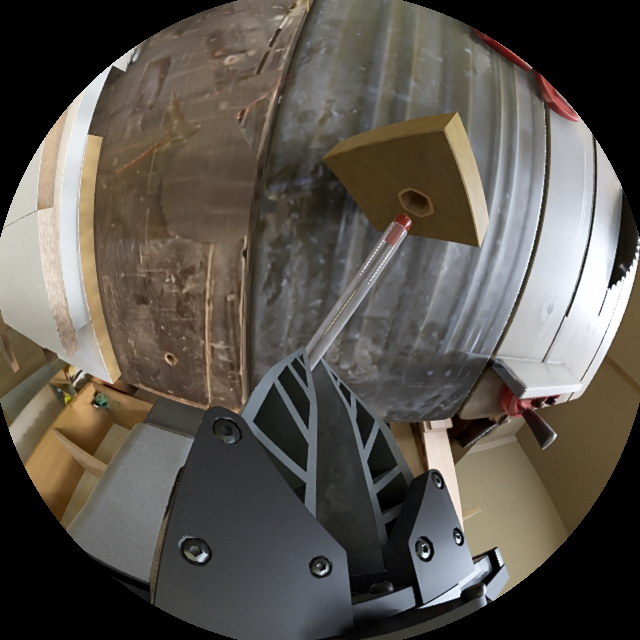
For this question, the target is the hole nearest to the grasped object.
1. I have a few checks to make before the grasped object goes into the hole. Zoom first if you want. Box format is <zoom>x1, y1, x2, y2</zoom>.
<zoom>350, 180, 460, 290</zoom>
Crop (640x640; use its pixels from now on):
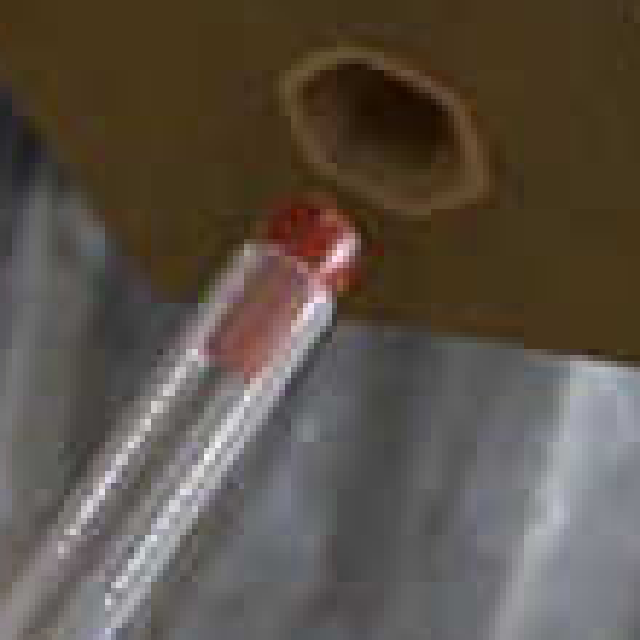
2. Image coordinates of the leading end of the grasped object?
[326, 217]
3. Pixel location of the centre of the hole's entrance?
[381, 133]
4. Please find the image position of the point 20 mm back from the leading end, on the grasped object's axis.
[177, 438]
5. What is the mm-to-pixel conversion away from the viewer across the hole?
8.6
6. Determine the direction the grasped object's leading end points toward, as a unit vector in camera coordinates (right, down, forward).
[0.56, -0.81, -0.16]
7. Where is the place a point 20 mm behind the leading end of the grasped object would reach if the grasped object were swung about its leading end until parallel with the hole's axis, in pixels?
[191, 422]
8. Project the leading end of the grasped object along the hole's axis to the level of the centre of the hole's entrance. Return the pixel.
[370, 149]
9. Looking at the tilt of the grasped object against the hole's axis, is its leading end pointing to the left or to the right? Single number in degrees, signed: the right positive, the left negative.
0
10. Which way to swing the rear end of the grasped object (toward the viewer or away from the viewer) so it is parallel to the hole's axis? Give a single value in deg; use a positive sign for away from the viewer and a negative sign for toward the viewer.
-12
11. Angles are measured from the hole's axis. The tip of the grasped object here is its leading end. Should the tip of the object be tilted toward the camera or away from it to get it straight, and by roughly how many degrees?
Away from the camera, 12°
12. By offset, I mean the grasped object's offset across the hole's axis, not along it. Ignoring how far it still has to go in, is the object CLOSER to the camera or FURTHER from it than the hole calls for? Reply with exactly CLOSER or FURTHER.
FURTHER
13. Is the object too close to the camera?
No.
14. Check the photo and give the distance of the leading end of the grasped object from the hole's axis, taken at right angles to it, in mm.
2.3
